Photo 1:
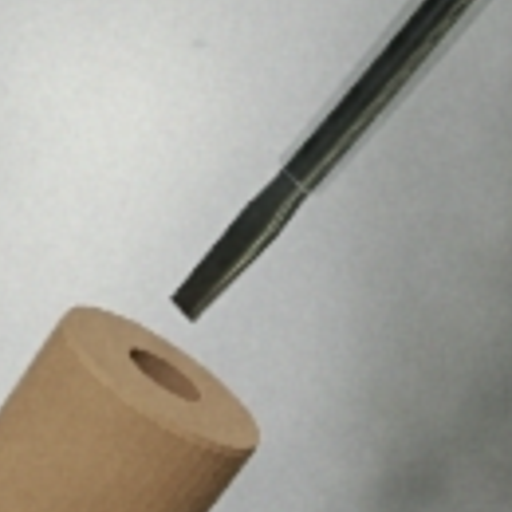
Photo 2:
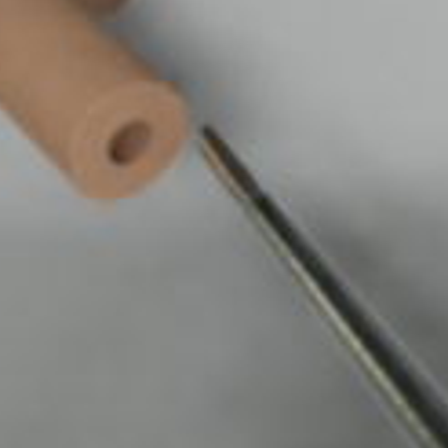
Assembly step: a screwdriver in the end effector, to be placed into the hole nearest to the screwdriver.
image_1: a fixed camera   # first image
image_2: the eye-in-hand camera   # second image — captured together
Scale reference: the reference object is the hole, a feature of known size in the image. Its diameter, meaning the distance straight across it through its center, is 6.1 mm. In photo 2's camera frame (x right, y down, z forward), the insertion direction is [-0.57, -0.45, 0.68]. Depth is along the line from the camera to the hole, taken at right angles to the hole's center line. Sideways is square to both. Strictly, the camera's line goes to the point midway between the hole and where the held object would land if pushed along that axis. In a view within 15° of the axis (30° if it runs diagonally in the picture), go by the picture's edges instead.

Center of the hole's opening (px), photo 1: x=165, y=374
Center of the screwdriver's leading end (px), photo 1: x=181, y=311
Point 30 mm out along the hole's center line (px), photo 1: x=406, y=13
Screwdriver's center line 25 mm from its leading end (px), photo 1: x=396, y=62
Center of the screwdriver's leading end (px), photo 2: x=200, y=132
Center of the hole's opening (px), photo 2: x=130, y=143
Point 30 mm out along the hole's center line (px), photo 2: x=276, y=287
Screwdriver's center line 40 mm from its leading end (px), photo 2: x=387, y=366
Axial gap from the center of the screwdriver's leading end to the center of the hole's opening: 2.5 mm
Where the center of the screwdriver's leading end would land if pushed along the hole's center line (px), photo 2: x=189, y=122
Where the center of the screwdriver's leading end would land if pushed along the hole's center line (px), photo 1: x=163, y=336
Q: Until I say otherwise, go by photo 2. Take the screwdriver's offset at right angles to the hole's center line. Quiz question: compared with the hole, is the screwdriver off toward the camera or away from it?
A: Away from it
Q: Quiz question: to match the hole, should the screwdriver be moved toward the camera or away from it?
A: Toward it
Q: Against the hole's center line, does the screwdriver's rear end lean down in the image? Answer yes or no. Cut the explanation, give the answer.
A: Yes
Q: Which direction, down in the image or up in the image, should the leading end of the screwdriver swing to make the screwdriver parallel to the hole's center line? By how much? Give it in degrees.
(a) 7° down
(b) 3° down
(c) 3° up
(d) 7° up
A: a
